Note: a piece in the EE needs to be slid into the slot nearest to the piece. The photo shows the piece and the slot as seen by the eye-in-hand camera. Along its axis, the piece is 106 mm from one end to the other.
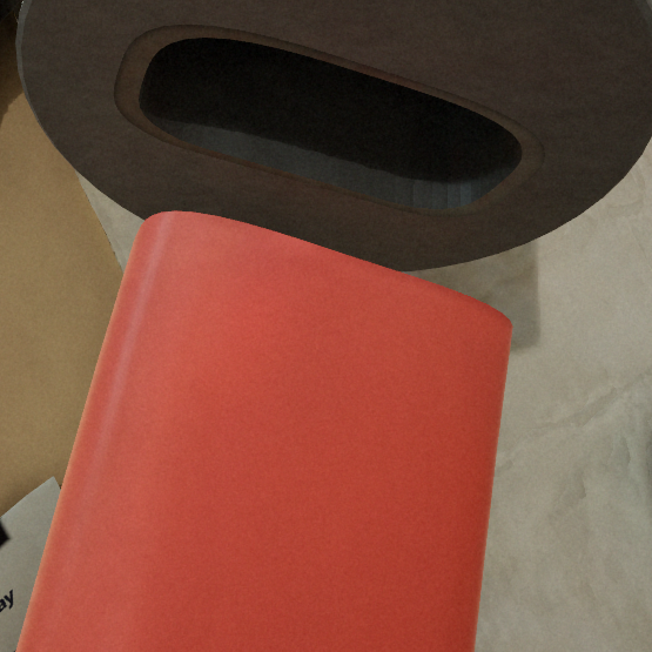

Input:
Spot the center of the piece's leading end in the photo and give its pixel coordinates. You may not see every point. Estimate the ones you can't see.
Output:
(326, 288)
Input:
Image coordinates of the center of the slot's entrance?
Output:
(335, 130)
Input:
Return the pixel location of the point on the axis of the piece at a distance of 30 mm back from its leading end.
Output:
(271, 571)
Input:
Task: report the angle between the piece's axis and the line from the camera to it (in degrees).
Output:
63°
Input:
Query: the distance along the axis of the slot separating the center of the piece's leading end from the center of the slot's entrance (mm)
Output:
16 mm
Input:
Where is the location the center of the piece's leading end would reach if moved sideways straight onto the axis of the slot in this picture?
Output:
(325, 259)
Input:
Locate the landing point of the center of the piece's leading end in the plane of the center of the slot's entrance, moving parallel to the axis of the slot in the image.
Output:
(336, 164)
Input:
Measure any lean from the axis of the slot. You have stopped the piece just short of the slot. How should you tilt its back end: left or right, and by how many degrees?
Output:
Right, 6°
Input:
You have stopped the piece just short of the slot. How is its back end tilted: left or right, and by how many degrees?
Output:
Left, 6°
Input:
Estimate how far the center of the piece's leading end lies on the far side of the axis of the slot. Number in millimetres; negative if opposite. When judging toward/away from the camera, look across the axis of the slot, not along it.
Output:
6
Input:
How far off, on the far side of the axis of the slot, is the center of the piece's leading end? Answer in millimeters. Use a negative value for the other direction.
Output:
6
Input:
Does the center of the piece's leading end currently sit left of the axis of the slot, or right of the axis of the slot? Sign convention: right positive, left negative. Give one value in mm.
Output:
0
